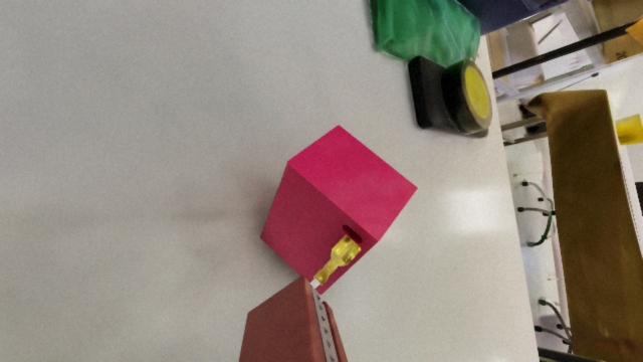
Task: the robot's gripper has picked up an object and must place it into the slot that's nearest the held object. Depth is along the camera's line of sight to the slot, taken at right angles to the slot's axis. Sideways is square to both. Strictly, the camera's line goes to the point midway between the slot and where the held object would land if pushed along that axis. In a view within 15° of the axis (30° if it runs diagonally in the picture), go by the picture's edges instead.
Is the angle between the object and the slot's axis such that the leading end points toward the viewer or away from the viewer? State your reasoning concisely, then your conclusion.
If it were straight, the object would be seen about 55° from end-on
It's seen about 65° from end-on
Its rear end leans 65 - 55 = 10° away from the viewer, so its leading end points toward the viewer
So: toward
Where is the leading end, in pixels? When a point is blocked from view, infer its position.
(353, 241)
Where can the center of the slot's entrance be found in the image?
(352, 234)
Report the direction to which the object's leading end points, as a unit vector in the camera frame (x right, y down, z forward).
[0.64, -0.60, 0.48]
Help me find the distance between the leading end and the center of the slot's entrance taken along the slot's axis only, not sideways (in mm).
1.7 mm
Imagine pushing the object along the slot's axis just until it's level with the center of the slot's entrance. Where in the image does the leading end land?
(356, 238)
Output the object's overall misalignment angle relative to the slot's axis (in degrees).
10 degrees
